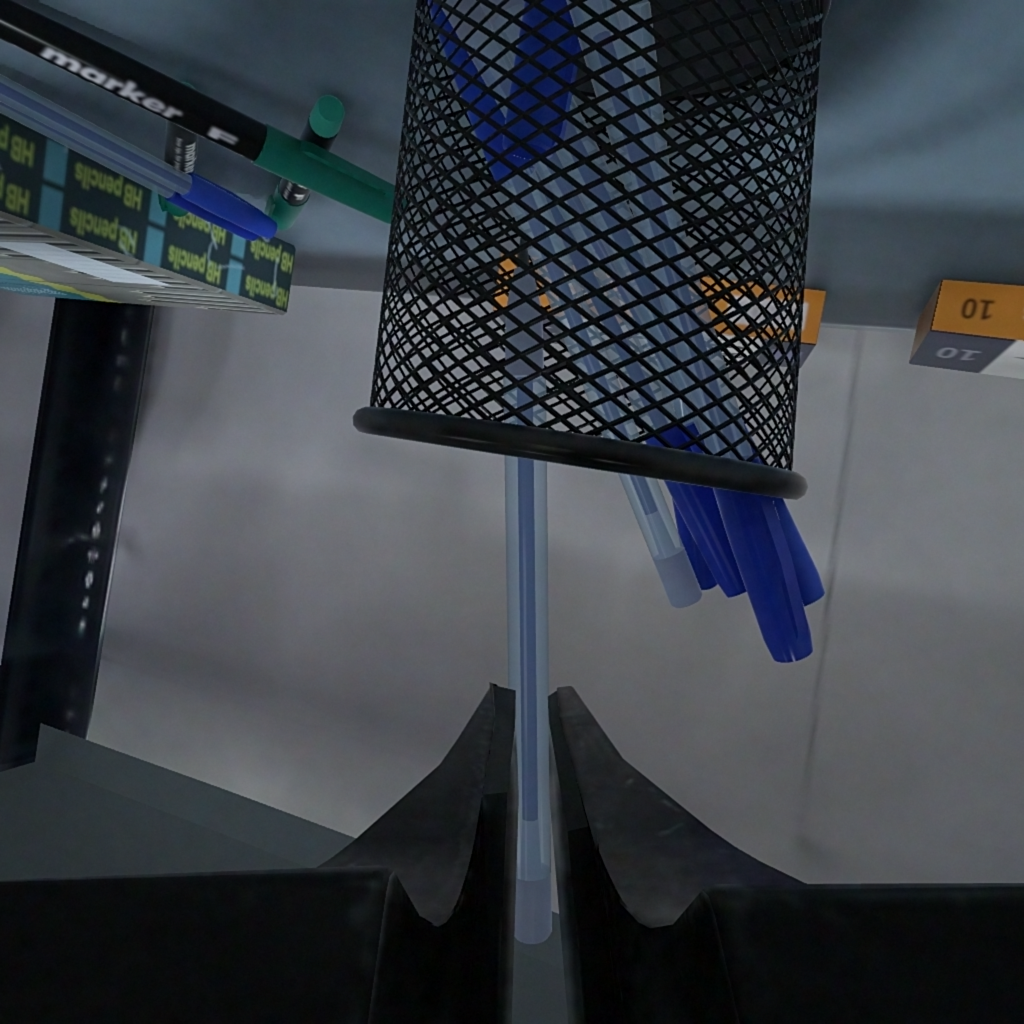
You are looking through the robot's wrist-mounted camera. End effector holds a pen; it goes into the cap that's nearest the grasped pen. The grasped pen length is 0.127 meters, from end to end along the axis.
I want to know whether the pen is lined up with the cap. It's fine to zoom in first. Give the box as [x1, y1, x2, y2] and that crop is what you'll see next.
[450, 90, 640, 280]
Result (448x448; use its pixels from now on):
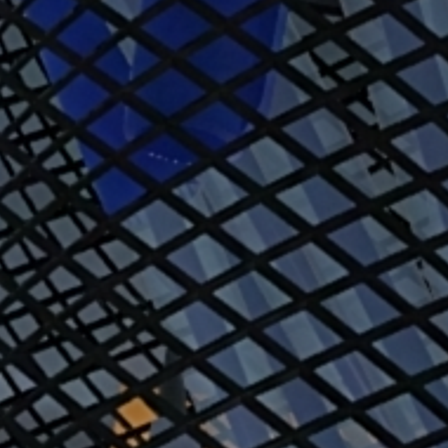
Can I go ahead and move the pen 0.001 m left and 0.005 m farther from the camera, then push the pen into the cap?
Not yet. Swing the pen's tail end 10° left, pivoting on its leading end. Then make that move, and slide it straight in.
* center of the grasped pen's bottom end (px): (171, 339)
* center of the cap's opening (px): (183, 143)
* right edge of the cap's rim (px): (232, 152)
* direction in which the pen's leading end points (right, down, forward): [-0.01, -1.00, -0.06]
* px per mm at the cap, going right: 13.1
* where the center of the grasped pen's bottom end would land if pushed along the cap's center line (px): (205, 121)
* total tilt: 10°
